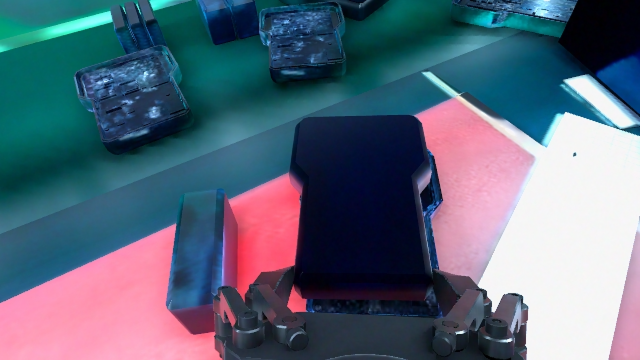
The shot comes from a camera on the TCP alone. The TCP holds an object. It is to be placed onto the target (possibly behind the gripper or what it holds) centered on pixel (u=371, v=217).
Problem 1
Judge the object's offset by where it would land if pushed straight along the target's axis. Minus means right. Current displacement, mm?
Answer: 8.9 mm

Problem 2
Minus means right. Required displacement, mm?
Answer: -8.9 mm

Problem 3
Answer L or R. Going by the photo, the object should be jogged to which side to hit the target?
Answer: R

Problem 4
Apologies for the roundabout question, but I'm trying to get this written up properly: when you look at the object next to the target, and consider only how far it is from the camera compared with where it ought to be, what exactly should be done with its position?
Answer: Move it closer to the camera

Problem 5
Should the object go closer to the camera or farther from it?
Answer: Closer
